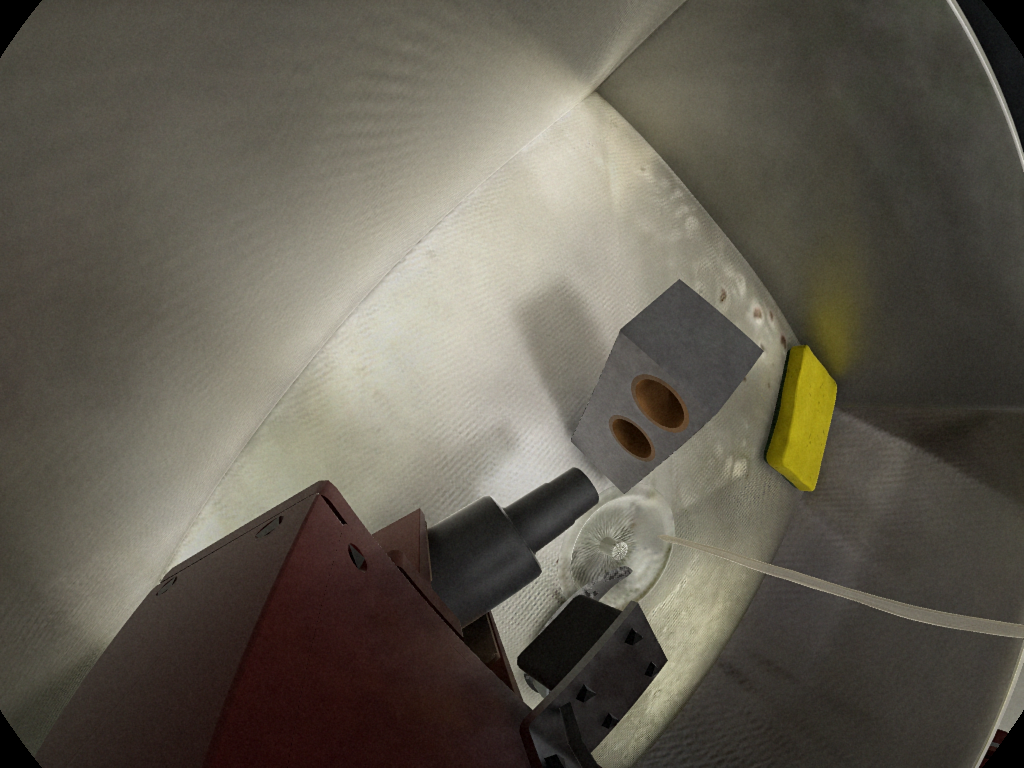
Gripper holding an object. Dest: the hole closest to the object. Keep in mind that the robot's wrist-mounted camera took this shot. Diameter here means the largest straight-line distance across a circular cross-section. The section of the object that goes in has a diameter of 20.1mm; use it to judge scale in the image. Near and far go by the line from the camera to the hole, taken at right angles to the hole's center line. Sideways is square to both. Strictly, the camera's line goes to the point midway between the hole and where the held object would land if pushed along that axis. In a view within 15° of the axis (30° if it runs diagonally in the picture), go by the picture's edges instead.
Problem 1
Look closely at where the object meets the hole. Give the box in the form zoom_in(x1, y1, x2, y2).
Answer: zoom_in(350, 380, 690, 720)
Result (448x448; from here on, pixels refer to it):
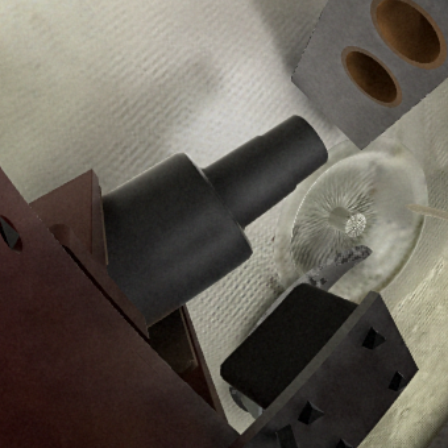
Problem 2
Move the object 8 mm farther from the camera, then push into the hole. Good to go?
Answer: Not yet. Swing the object's back end 8° down in the image and 4° closer to the camera, pivoting on its leading end. Then make that move, and guide it straight in.
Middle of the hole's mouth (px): (370, 77)
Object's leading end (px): (311, 137)
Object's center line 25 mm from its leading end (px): (241, 186)
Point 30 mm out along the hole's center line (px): (308, 138)
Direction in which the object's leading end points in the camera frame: [0.83, -0.51, 0.23]
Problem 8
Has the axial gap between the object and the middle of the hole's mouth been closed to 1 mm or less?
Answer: No
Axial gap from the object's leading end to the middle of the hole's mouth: 32 mm
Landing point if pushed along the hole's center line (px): (379, 69)
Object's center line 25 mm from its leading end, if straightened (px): (249, 194)
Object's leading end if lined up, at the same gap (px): (304, 142)
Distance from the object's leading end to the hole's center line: 8 mm
